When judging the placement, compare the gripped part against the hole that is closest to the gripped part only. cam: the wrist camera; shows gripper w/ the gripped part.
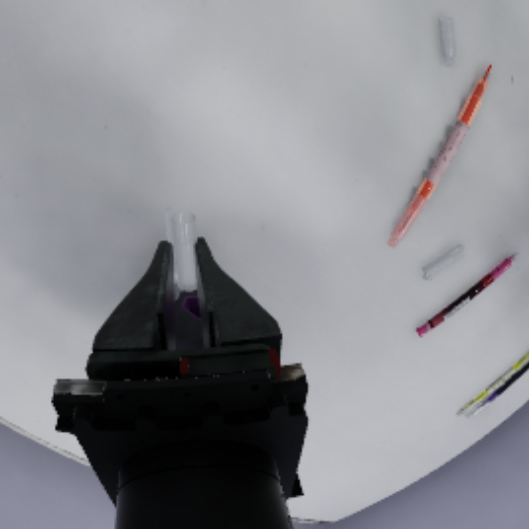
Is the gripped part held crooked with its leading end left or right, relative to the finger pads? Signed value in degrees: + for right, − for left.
-0.4

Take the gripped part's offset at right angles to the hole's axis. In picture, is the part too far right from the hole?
No

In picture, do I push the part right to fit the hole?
Yes

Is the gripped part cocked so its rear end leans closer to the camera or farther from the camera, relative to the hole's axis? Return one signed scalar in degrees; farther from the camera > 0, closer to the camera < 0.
15.3

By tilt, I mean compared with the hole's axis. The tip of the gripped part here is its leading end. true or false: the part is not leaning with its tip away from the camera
true

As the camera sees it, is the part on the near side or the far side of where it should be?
the far side

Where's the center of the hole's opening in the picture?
[201, 306]

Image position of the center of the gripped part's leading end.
[185, 284]

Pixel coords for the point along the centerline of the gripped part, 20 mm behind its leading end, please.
[183, 252]

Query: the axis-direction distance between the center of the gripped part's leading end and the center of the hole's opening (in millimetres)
18.6

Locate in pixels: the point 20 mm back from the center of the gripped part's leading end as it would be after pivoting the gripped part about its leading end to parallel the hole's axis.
[183, 259]

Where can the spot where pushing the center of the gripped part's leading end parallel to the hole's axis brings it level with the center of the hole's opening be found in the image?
[187, 304]

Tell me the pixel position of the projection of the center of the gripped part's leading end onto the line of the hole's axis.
[200, 286]
